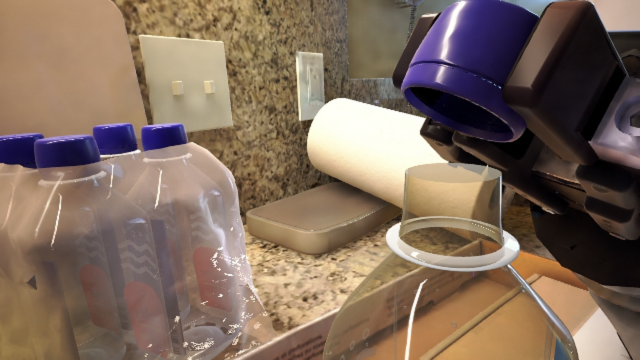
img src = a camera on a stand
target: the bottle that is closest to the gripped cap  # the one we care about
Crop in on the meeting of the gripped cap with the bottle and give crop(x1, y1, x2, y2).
crop(340, 0, 620, 280)
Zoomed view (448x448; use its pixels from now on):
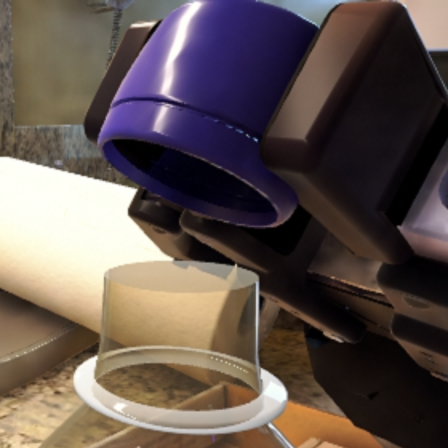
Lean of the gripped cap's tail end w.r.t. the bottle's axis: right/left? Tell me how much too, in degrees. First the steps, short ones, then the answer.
Bottom at (185, 184)
20 mm back along its center line: (249, 62)
If it were straight, that would be at (190, 40)
The difference has a component of 62.8 px right
At about 7.59 px/mm, that's 62.8 / 7.59 = 8.3 mm
Its tail end leans asin(8.3 / 20) = 25° that way, so its bottom points left
Answer: right, 25 degrees
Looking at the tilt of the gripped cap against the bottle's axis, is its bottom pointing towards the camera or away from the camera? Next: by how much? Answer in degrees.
towards, 21 degrees
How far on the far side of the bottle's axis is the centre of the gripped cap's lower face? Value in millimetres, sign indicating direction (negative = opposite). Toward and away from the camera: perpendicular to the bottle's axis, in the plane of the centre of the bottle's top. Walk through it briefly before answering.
Bottom at (185, 184), bottle at (178, 274)
Gap along the axis ≈ 14.4 mm
Pushed straight on, it lands at (181, 278)
Its miss has a component of 3.9 px towards the camera
Scale that way ≈ 1.44 px/mm
Offset = 3.9 / 1.44 = 2.7 mm
Answer: -2.7
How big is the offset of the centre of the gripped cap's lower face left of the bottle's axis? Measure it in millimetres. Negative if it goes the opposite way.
-0.5
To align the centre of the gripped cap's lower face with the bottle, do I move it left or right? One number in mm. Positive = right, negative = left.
-0.5
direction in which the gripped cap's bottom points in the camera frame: [-0.46, 0.89, 0.05]
